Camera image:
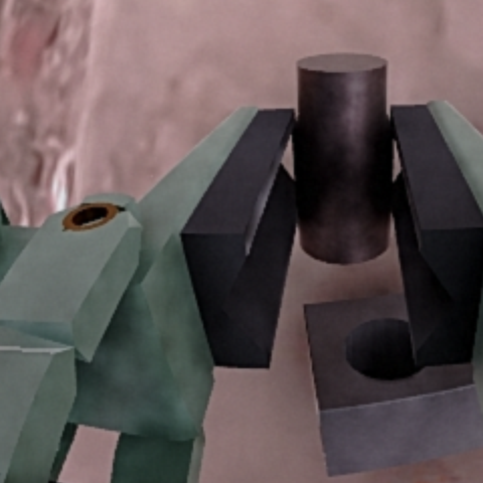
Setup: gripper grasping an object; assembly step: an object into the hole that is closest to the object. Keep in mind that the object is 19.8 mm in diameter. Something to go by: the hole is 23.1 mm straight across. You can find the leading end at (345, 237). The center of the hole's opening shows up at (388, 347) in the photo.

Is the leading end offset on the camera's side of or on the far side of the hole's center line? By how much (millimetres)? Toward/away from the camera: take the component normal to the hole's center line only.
2 mm to the camera's side
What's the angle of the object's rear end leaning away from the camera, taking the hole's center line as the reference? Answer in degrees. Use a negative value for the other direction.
-1
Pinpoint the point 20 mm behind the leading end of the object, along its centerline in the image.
(343, 151)
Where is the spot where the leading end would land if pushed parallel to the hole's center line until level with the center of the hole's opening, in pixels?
(349, 353)
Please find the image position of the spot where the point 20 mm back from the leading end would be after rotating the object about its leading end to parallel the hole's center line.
(342, 150)
